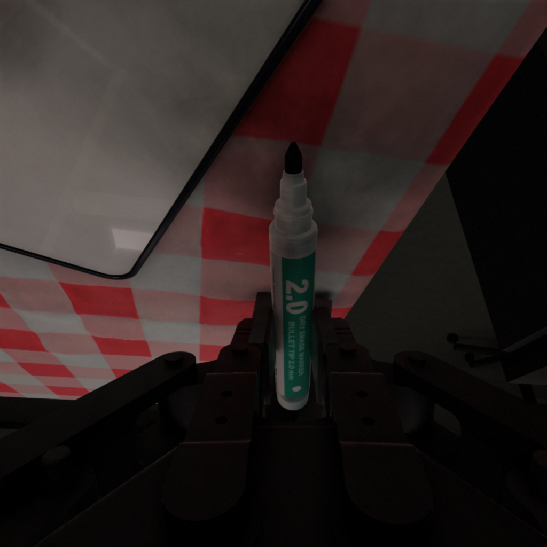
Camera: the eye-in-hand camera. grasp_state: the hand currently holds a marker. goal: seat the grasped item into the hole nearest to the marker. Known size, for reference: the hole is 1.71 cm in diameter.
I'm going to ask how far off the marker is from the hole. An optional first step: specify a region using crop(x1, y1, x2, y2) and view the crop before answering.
crop(220, 320, 360, 460)
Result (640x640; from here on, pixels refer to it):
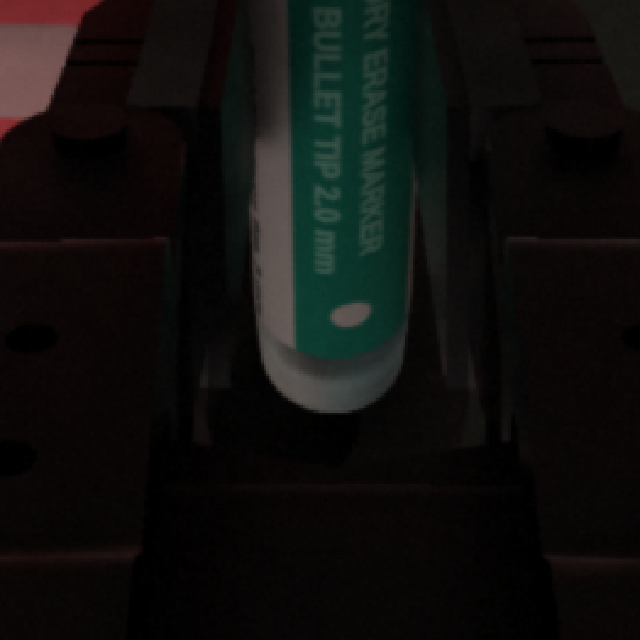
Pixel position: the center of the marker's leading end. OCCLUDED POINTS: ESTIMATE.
x=332, y=355
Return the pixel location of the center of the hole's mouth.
x=283, y=409
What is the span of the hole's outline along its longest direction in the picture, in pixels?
161 px
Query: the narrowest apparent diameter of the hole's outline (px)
154 px
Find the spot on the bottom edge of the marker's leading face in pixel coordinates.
x=334, y=419
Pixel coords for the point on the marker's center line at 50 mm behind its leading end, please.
x=333, y=35
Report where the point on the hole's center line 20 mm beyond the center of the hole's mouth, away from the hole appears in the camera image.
x=280, y=365
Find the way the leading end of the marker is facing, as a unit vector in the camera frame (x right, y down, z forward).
[0.03, 0.78, 0.63]
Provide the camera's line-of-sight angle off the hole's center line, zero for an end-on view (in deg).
12 deg
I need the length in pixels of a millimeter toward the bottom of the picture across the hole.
9.4
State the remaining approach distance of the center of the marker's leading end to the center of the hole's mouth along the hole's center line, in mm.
Hard to tell from nearly end-on: roughly 3 to 25 mm. A look from the side would settle it.
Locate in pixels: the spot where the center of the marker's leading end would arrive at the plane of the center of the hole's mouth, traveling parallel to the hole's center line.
x=331, y=370
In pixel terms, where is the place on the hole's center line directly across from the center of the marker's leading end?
x=282, y=395
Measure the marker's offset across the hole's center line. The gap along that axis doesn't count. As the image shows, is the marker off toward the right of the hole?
Yes
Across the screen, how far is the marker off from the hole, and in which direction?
5 mm to the right
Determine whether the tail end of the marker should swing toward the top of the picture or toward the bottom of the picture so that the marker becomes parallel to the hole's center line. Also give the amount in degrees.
down, 20 deg
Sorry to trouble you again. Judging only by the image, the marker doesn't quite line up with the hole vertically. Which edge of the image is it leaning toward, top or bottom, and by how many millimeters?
Top, 4 mm
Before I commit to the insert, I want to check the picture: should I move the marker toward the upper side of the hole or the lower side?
Move it toward the lower side in the picture.
